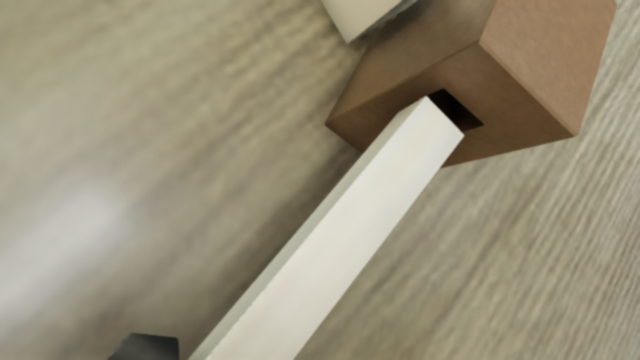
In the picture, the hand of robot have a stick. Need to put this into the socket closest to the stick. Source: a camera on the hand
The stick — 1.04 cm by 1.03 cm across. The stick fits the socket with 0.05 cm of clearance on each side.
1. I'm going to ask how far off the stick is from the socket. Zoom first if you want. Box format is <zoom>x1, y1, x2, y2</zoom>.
<zoom>290, 30, 580, 320</zoom>
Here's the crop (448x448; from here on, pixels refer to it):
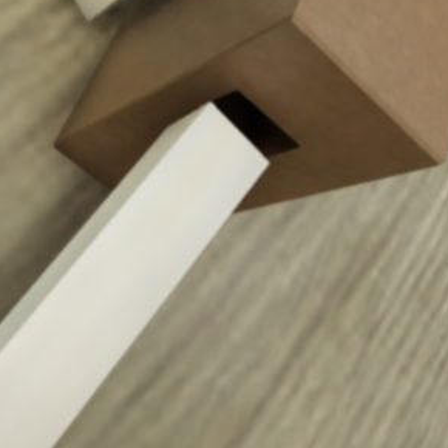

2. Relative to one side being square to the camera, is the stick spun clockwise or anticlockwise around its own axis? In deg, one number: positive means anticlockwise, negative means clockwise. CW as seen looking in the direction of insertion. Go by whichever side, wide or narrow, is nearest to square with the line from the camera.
-15

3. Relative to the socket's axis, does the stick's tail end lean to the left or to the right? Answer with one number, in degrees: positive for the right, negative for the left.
-12

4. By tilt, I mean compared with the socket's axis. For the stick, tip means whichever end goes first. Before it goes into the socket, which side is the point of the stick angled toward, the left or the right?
It's angled toward the right.

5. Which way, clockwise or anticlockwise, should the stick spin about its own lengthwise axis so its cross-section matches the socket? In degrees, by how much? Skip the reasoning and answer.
7° clockwise

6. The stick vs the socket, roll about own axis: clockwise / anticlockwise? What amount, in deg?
7° anticlockwise

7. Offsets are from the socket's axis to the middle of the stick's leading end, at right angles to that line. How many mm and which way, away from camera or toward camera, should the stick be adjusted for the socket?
0.8 mm away from the camera.

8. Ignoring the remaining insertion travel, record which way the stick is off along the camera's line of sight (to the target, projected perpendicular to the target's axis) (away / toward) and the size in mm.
Toward, 0.8 mm

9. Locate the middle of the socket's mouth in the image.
[236, 131]

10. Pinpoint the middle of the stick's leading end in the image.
[217, 143]

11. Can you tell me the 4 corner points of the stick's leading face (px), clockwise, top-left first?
[167, 126], [210, 100], [271, 162], [222, 181]

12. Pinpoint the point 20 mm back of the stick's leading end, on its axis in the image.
[120, 262]

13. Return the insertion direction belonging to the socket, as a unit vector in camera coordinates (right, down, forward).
[0.44, -0.82, 0.36]

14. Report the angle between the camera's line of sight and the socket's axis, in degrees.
55

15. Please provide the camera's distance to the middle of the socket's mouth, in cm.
9.1 cm

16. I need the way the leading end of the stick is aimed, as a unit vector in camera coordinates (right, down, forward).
[0.62, -0.72, 0.31]

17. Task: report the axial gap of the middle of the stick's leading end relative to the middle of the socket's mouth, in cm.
0.33

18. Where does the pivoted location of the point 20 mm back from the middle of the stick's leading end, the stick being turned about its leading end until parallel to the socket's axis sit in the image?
[154, 281]

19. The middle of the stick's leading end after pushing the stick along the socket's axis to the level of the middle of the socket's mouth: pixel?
[226, 123]

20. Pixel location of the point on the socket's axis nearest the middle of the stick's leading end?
[227, 151]
